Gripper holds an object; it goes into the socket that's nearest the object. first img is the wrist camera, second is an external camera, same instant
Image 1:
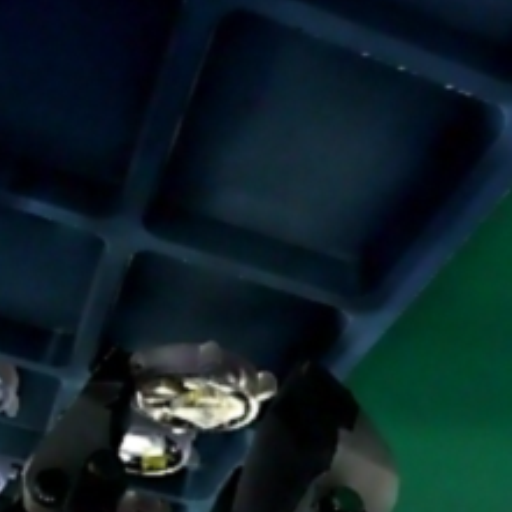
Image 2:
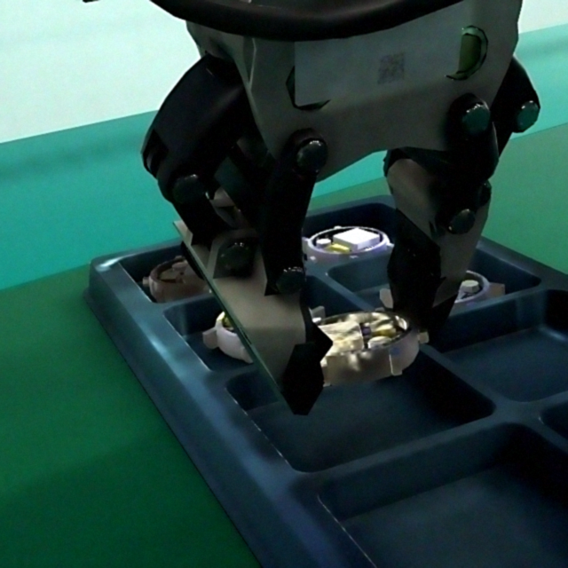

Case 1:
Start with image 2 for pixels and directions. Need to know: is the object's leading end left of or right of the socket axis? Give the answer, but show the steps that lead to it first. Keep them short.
Leading end at (357, 362), socket at (353, 394)
Gap along the axis ≈ 9.7 mm
Pushed straight in, it lands at (358, 391)
Its miss has a component of 5.9 px right
Scale that way ≈ 3.35 px/mm
Offset = 5.9 / 3.35 = 1.8 mm
Answer: right
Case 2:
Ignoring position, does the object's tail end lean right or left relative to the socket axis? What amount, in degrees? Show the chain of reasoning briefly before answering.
Leading end at (357, 362)
10 mm back along its center line: (352, 330)
If it were straight, that would be at (355, 331)
The difference has a component of 2.9 px left
At about 3.43 px/mm, that's 2.9 / 3.43 = 0.8 mm
Its tail end leans asin(0.8 / 10) = 5° that way, so its leading end points right
Answer: 5 deg left
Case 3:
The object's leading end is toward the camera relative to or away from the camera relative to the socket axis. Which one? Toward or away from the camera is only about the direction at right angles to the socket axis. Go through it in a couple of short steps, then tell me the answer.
Image 2: leading end at (357, 362), socket at (353, 394)
Image 1: leading end at (197, 373), socket at (209, 347)
Let g be the gap along the axis, d the offset away from image 2's camera, and s the offset to the right in image 2
s ≈ 1.7 mm
In image 2 it looks 9.4 mm out along the axis: 0.87 g + 0.49 d = 9.4
In image 1 it looks -2.7 mm across the axis (right is positive): -0.66 d - 0.75 s = -2.7
Solving: g = 9.6 mm, d = 2.2 mm
Answer: away
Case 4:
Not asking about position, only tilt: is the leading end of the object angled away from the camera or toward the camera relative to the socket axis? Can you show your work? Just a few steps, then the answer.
If it were straight, the object would be seen about 63° from end-on
It's seen about 68° from end-on
Its tail end leans 68 - 63 = 5° away from the camera, so its leading end points toward the camera
Answer: toward
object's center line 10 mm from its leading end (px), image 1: (193, 405)
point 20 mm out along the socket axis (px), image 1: (203, 404)
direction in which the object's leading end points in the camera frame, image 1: [0.09, -0.77, 0.63]
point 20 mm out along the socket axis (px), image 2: (349, 334)
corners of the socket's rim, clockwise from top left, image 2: (219, 380), (393, 332), (504, 410), (300, 477)
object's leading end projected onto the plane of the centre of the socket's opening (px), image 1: (200, 347)
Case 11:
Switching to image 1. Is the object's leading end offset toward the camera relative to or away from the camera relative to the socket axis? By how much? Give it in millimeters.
0.4 mm away
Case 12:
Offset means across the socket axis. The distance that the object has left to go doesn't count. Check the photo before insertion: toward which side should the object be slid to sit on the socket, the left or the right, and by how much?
The right, 2.7 mm
